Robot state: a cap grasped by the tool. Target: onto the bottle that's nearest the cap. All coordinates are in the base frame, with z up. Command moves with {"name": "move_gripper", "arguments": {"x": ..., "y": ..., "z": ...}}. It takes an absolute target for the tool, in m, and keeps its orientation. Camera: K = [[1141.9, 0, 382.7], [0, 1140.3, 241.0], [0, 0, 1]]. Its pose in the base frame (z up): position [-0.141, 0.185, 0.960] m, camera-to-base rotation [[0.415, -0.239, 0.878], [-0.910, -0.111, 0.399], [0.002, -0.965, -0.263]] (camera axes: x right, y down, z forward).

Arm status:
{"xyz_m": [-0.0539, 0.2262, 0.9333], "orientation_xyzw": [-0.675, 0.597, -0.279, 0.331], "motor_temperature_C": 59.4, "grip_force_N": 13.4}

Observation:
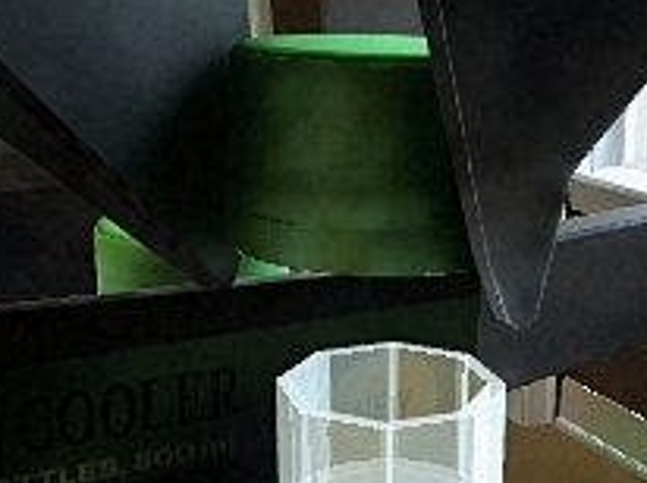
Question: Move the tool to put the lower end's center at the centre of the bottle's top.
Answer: {"name": "move_gripper", "arguments": {"x": -0.0529, "y": 0.2251, "z": 0.9197}}
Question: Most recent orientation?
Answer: [-0.675, 0.597, -0.279, 0.331]
